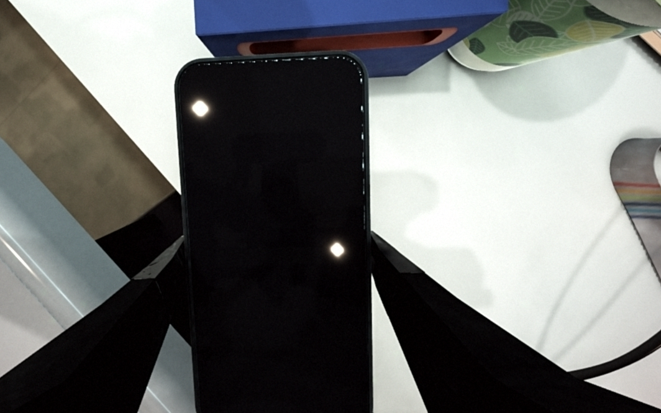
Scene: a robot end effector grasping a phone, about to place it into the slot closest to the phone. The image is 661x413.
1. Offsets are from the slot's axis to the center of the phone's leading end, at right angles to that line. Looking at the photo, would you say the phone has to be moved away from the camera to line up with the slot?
Yes
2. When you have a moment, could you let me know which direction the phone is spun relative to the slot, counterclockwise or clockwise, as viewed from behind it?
Clockwise
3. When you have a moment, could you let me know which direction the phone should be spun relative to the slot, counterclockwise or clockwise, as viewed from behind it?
Counterclockwise
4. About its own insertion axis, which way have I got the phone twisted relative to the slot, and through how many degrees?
Clockwise, through 2 degrees.
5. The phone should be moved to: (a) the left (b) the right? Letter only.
b
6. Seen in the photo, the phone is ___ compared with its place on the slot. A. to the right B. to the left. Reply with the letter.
B
